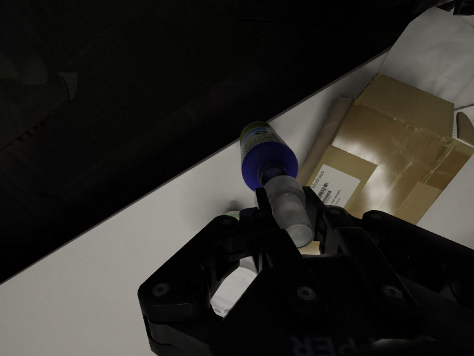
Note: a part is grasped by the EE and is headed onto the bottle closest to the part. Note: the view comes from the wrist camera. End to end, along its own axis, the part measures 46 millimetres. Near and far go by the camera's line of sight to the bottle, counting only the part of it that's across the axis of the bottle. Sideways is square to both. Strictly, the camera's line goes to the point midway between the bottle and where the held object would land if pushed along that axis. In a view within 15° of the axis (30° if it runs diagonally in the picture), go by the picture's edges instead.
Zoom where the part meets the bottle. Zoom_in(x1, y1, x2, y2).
zoom_in(220, 160, 340, 280)
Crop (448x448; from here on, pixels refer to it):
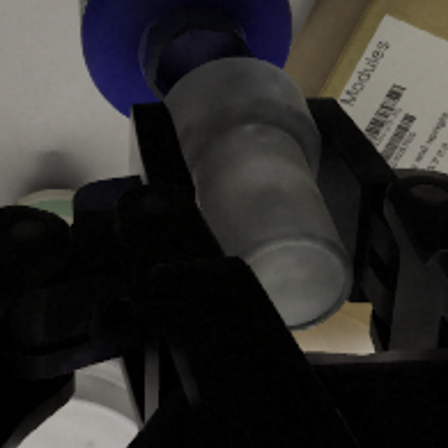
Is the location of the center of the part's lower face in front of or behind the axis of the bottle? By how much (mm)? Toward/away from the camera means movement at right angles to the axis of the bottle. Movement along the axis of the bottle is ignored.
2.6 mm behind
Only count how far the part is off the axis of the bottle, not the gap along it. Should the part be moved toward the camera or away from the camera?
toward the camera
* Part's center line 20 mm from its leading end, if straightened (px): [252, 172]
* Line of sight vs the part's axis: 34 deg
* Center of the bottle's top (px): [201, 72]
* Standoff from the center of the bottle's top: 21.0 mm
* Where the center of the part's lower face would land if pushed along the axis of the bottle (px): [212, 80]
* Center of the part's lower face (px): [230, 122]
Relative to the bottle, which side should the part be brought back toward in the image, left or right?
Left
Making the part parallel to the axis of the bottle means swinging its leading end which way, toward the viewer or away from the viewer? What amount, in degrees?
6 deg away
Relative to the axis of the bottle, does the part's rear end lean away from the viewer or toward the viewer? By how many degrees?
6 deg away
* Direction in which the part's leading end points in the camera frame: [-0.02, -0.48, 0.88]
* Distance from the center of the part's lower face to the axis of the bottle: 3.1 mm
